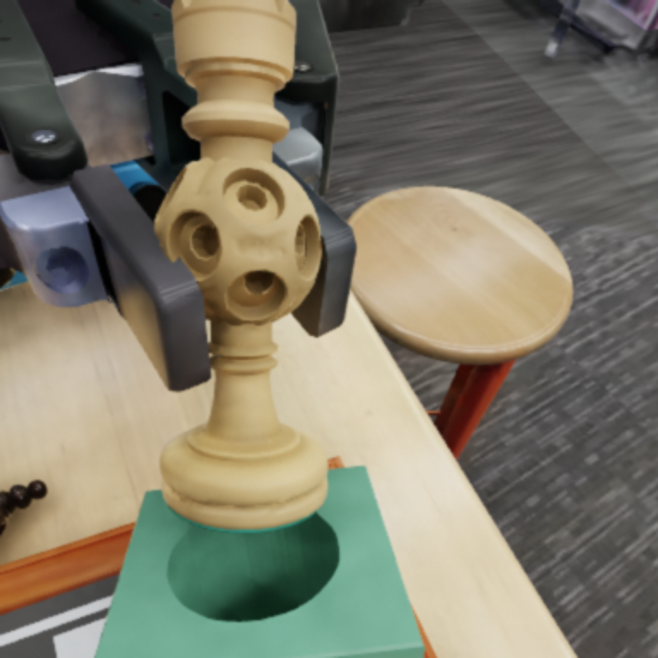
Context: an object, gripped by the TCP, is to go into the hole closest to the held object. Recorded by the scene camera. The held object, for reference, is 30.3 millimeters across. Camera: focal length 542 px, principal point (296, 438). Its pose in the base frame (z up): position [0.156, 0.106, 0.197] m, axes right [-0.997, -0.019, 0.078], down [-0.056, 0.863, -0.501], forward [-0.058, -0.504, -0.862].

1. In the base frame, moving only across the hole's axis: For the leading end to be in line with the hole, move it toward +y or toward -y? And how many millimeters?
+y, 0.6 mm

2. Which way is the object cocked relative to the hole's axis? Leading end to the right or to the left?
Left

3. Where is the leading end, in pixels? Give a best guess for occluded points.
(246, 494)

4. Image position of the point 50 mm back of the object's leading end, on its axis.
(242, 202)

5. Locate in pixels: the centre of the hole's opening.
(253, 553)

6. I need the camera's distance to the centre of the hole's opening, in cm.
11.0 cm

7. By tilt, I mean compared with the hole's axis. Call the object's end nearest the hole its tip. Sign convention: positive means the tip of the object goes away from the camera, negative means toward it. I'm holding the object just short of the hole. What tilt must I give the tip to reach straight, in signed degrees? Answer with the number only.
8

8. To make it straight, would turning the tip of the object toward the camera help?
No

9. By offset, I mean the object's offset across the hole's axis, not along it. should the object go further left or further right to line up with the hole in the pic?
further left

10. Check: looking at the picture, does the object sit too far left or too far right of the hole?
Too far right

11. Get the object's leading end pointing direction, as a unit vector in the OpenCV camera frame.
[-0.02, 0.93, 0.36]

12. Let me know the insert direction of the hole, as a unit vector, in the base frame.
[-0.18, 0.49, -0.85]

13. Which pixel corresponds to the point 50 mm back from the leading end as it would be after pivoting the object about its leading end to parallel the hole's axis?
(194, 206)

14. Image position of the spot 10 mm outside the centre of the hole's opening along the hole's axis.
(246, 513)

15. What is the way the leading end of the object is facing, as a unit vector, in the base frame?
[-0.05, 0.63, -0.78]

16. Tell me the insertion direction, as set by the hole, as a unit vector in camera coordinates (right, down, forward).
[0.10, 0.86, 0.50]

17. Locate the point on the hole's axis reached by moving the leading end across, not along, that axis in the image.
(243, 496)

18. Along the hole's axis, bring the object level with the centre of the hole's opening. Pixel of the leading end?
(256, 551)

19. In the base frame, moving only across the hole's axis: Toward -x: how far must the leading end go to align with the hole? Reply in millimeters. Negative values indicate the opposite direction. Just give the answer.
-0.6
